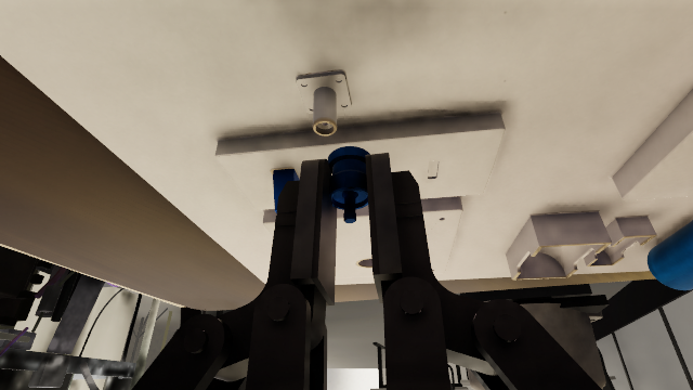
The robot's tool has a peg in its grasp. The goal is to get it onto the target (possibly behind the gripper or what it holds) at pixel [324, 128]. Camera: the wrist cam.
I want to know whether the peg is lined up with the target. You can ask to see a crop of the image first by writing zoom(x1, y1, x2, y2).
zoom(260, 90, 410, 240)
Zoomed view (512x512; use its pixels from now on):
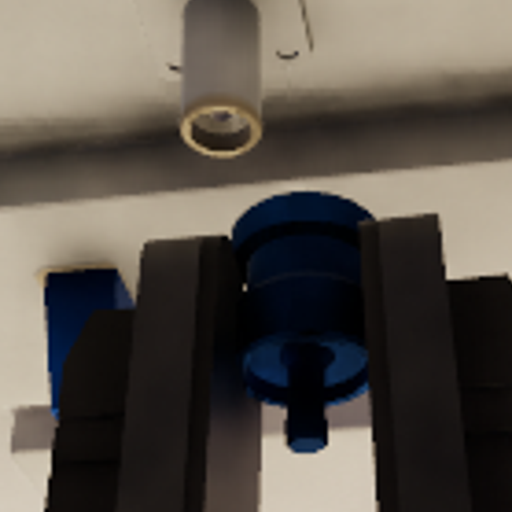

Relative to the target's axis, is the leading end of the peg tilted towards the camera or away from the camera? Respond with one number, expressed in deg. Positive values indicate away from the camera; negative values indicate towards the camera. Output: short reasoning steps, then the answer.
If it were straight, the peg would be seen about 55° from end-on
It's seen about 54° from end-on
Its back end leans 55 - 54 = 1° towards the camera, so its leading end points away from the camera
Answer: 1

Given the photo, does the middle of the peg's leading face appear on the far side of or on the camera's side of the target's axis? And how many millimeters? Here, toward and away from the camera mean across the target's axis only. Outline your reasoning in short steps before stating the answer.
Leading end at [306, 233], target at [220, 132]
Gap along the axis ≈ 13.5 mm
Pushed straight on, it lands at [305, 120]
Its miss has a component of 13.1 px towards the camera
Scale that way ≈ 6.6 px/mm
Offset = 13.1 / 6.6 = 2.0 mm
Answer: Camera's side, 2.0 mm
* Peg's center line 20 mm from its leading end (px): [308, 425]
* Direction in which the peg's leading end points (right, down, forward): [0.00, -0.87, 0.50]
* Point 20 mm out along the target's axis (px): [214, 303]
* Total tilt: 1°
